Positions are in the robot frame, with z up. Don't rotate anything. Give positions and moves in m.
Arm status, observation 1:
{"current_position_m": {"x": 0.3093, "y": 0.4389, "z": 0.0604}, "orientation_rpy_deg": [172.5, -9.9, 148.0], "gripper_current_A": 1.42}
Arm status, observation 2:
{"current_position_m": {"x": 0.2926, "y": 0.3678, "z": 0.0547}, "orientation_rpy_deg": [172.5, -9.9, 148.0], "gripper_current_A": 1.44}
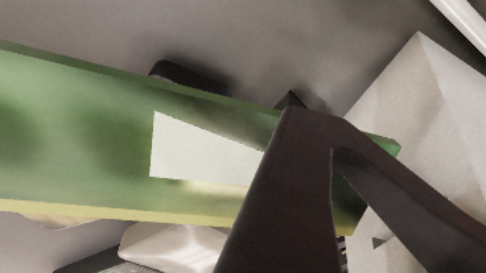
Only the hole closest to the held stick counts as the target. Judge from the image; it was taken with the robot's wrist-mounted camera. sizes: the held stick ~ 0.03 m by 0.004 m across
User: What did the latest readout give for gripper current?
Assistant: 1.44 A
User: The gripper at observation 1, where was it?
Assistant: {"x": 0.3093, "y": 0.4389, "z": 0.0604}
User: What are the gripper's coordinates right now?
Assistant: {"x": 0.2926, "y": 0.3678, "z": 0.0547}
